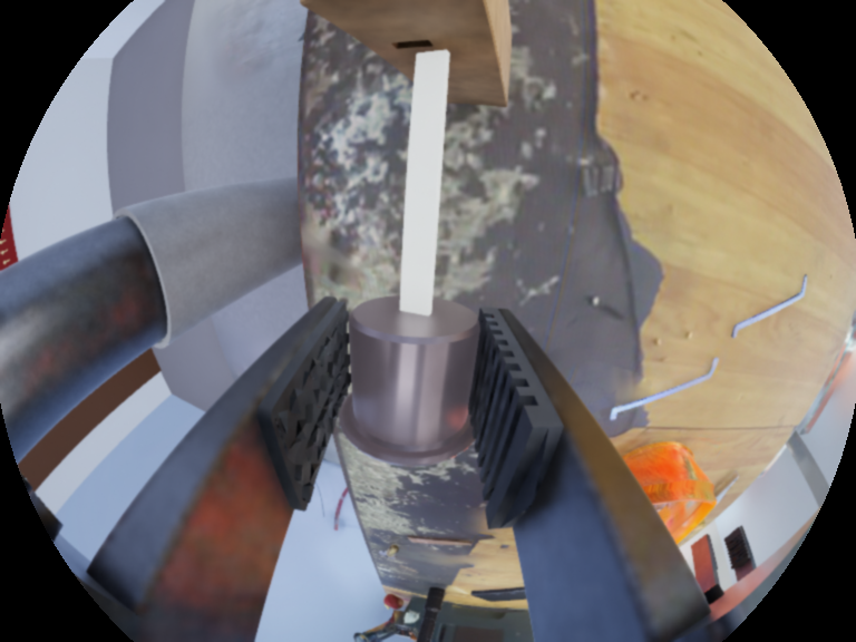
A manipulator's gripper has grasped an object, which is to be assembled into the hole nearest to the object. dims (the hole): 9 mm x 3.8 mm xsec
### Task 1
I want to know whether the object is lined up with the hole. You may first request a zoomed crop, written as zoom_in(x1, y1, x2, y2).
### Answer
zoom_in(330, 0, 530, 200)
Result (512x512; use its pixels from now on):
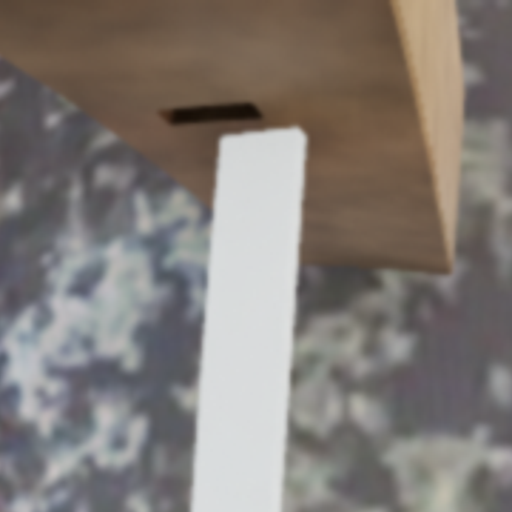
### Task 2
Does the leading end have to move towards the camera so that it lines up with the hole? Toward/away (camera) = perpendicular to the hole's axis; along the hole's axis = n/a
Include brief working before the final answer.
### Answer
Leading end at (263, 135), hole at (210, 113)
Gap along the axis ≈ 3.1 mm
Pushed straight in, it lands at (265, 106)
Its miss has a component of 10.6 px towards the camera
Scale that way ≈ 4.21 px/mm
Offset = 10.6 / 4.21 = 2.5 mm
Final answer: no
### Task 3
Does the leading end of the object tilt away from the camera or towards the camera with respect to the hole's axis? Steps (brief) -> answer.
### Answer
If it were straight, the object would be seen about 67° from end-on
It's seen about 59° from end-on
Its rear end leans 67 - 59 = 8° towards the camera, so its leading end points away from the camera
Final answer: away
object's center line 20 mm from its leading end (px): (247, 335)
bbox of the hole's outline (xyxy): [154, 102, 264, 125]
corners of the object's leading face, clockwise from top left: (219, 135), (299, 125), (307, 136), (228, 145)
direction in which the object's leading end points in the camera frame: [0.07, -0.94, -0.35]
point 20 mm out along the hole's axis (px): (193, 310)
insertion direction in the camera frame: [0.07, -0.88, -0.47]
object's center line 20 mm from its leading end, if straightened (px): (246, 342)
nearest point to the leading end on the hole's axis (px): (207, 141)
